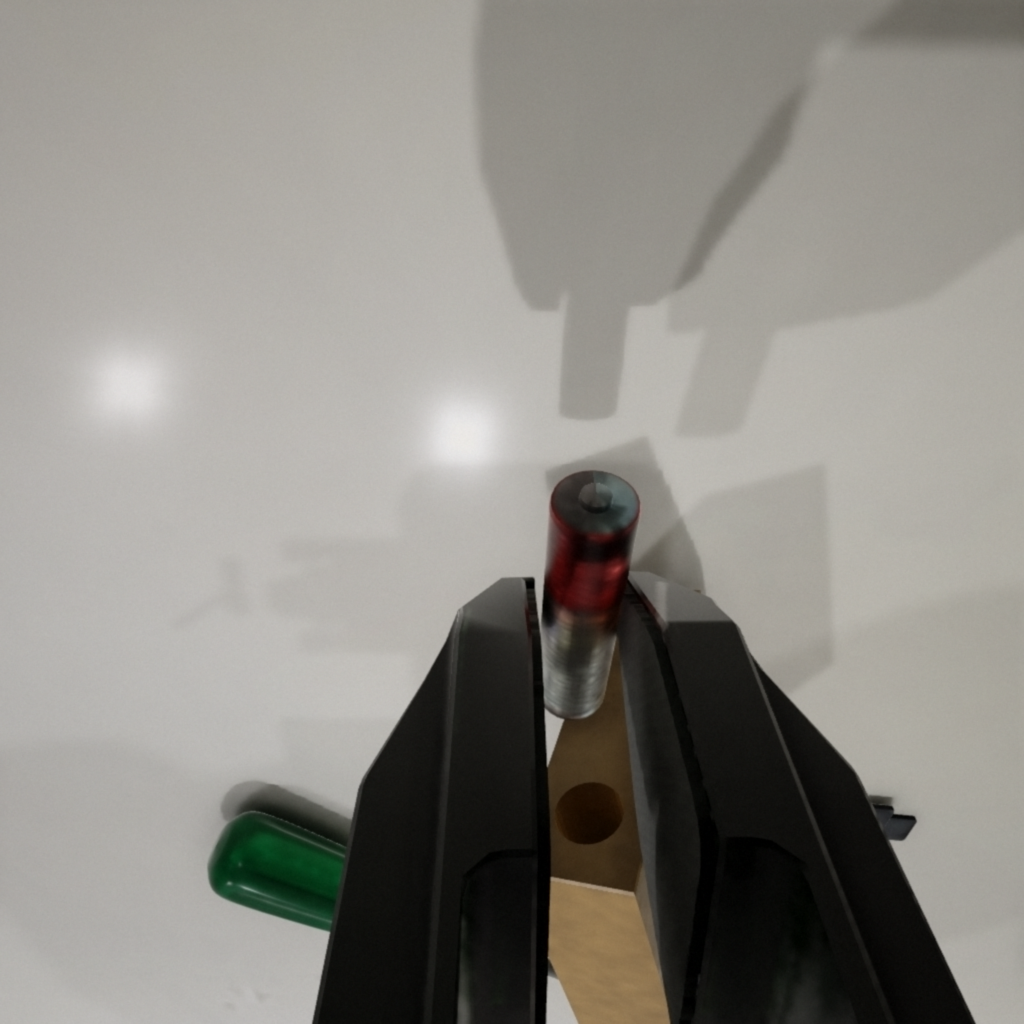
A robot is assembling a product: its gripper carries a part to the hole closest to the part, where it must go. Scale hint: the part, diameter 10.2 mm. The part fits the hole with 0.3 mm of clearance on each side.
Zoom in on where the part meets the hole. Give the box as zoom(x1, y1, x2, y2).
zoom(260, 400, 770, 910)
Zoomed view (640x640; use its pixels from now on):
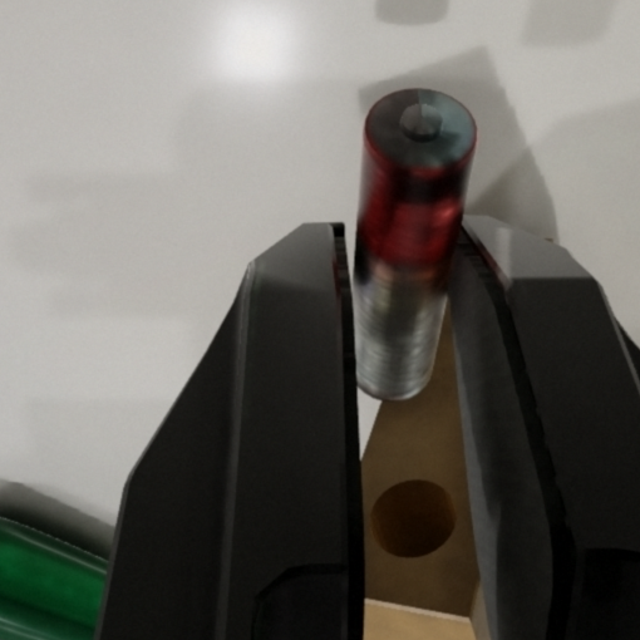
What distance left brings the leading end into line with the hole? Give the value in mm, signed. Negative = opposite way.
2.8
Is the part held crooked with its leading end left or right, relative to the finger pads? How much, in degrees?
0°
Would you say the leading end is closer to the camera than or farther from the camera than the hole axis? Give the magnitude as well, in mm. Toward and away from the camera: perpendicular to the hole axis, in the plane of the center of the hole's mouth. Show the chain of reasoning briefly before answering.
Leading end at [389, 366], hole at [412, 517]
Gap along the axis ≈ 17.7 mm
Pushed straight in, it lands at [417, 458]
Its miss has a component of 54.7 px farther from the camera
Scale that way ≈ 6.66 px/mm
Offset = 54.7 / 6.66 = 8.2 mm
Answer: 8.2 mm farther
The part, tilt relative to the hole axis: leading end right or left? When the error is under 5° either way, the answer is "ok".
Left
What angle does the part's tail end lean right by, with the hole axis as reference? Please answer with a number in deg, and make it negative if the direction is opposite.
12
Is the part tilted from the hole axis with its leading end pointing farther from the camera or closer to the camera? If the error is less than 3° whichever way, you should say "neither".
Farther
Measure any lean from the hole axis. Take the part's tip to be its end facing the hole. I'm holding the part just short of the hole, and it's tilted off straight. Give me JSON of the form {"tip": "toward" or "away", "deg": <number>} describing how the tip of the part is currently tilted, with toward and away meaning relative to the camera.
{"tip": "away", "deg": 17}
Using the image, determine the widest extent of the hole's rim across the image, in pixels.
88
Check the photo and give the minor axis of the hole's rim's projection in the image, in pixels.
76
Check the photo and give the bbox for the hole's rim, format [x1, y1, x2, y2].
[369, 479, 456, 557]
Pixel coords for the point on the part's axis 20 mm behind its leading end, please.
[401, 273]
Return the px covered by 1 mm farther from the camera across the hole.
7.0
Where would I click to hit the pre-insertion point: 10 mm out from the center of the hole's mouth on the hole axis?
[396, 466]
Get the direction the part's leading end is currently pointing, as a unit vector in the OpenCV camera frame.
[-0.01, 0.66, 0.75]
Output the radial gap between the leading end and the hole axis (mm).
8.7
